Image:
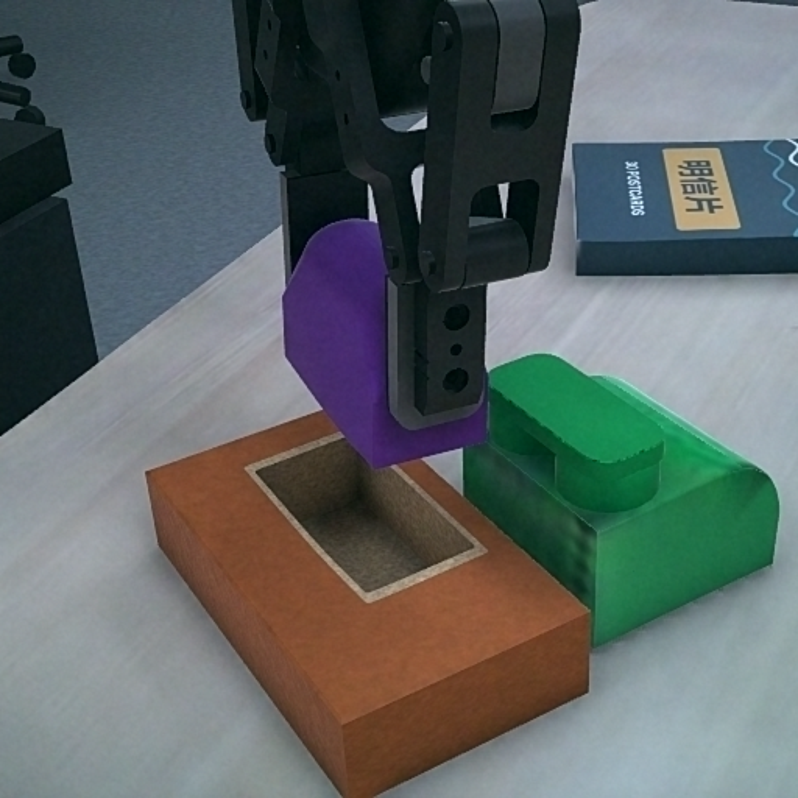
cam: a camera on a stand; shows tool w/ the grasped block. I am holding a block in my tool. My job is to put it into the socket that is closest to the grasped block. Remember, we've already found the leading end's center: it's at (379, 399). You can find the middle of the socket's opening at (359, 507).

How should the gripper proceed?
Swing the block's upper end 4° to the left, pivoting on its leading end. Turn it 6° anticlockwise, as seen from its upper end. Shift the block 7.5 mm to the left and 3.1 mm toward the viewer. Then guide it straight in.
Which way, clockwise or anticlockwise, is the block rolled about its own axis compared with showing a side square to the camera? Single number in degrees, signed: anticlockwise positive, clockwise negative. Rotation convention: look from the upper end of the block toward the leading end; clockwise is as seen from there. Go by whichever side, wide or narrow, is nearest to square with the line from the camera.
23
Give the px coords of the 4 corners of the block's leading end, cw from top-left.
(281, 357), (386, 336), (487, 446), (370, 474)
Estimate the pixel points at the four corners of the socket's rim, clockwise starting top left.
(251, 470), (355, 433), (477, 547), (363, 595)
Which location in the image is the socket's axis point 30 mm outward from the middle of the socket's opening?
(351, 413)
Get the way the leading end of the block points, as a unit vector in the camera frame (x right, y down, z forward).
[-0.01, 0.86, 0.51]
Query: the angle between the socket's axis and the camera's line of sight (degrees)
54°
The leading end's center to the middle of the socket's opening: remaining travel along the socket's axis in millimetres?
31.6 mm
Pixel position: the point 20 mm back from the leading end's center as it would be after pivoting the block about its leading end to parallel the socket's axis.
(374, 332)
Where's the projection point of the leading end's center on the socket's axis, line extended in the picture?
(350, 408)
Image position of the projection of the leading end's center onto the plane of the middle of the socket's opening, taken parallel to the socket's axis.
(386, 498)
